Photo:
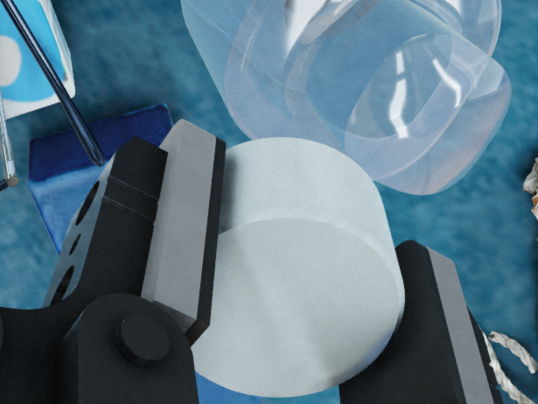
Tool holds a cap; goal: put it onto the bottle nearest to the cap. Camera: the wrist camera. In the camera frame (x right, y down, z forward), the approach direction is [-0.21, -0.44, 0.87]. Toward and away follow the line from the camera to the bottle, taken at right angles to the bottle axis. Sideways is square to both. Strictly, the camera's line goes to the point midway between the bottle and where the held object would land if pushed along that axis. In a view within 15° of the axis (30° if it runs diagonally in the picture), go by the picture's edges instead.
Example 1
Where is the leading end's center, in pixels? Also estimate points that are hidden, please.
[276, 232]
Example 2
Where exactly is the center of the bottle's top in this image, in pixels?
[429, 118]
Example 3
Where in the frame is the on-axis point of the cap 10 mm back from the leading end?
[279, 274]
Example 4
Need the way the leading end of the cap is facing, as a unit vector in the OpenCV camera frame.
[0.01, -0.53, 0.85]
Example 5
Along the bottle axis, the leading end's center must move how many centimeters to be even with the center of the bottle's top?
0.48 cm
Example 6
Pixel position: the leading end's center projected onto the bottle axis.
[442, 131]
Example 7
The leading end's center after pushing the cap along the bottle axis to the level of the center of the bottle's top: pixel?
[269, 216]
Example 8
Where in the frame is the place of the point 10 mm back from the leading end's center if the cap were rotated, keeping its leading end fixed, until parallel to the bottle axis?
[294, 269]
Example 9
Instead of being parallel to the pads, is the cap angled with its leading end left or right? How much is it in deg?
1 degree right
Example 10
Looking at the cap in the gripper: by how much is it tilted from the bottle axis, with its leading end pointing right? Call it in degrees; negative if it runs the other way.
13
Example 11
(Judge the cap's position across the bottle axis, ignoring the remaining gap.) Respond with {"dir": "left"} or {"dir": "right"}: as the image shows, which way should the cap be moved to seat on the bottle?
{"dir": "right"}
